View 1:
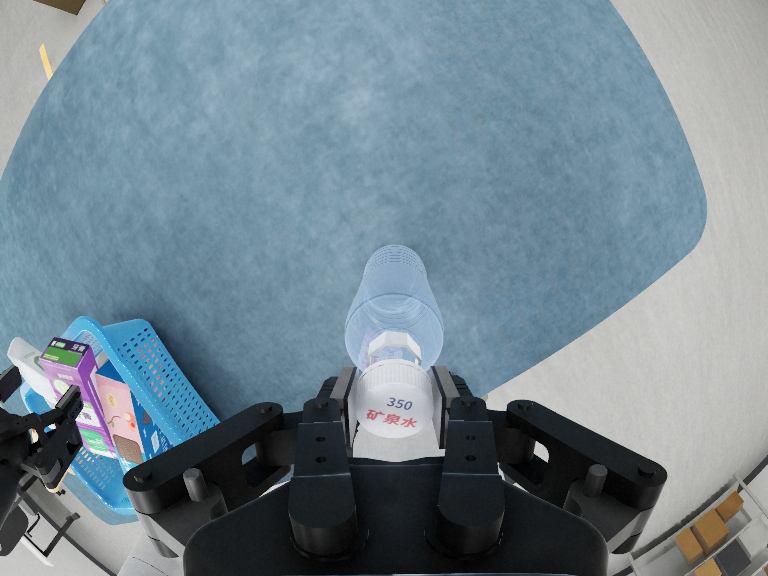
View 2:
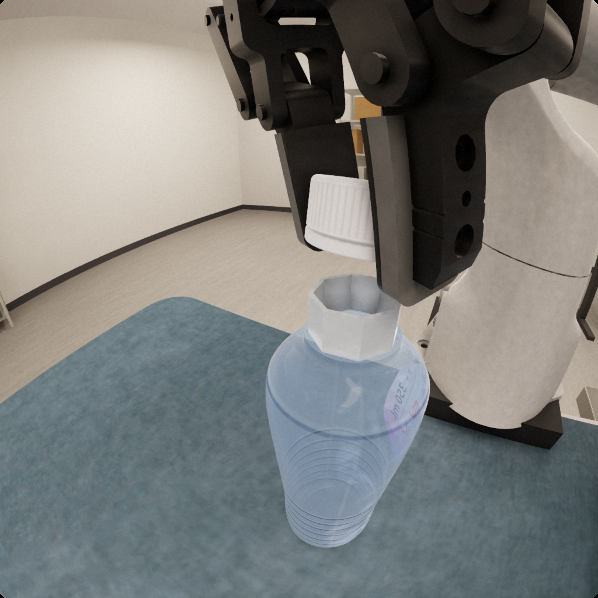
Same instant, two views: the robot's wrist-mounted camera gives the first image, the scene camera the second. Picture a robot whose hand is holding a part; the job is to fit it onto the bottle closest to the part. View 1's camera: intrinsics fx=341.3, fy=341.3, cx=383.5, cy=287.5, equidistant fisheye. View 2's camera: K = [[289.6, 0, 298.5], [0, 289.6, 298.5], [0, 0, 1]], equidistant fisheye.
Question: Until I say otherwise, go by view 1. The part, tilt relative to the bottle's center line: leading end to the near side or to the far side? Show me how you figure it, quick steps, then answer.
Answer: If it were straight, the part would be seen about 34° from end-on
It's seen about 41° from end-on
Its tail end leans 41 - 34 = 7° to the far side, so its leading end points to the near side
Answer: Near side

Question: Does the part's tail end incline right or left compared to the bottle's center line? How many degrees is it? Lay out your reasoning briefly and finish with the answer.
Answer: Leading end at (394, 387)
10 mm back along its center line: (394, 402)
If it were straight, that would be at (394, 400)
The difference has a component of 0.5 px right
At about 2.37 px/mm, that's 0.5 / 2.37 = 0.2 mm
Its tail end leans asin(0.2 / 10) = 1° that way, so its leading end points left
Answer: Right, 1 degree

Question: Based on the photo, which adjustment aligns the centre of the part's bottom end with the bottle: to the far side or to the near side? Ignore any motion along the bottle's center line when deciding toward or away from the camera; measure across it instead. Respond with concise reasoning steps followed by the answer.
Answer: View 1: leading end at (394, 387), bottle at (393, 367)
View 2: leading end at (366, 244), bottle at (356, 292)
Let g be the gap along the axis, d the offset away from view 1's camera, and s the offset to the right in view 1
s ≈ 0.5 mm
In view 1 it looks 9.1 mm out along the axis: 0.51 g + 0.86 d = 9.1
In view 2 it looks 13.0 mm out along the axis: 0.89 g + 0.28 d + 0.37 s = 13.0
Solving: g = 13.6 mm, d = 2.5 mm
Answer: Near side
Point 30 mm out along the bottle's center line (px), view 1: (392, 405)
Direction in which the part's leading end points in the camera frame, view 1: [0.01, -0.42, 0.91]
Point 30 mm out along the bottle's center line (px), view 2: (363, 184)
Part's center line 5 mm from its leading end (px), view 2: (368, 226)
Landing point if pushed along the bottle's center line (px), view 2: (362, 290)
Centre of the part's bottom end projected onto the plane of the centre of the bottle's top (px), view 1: (394, 371)

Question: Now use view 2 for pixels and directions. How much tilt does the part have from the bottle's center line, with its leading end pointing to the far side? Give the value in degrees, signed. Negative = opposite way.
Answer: -5

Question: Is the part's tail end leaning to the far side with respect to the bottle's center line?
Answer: Yes
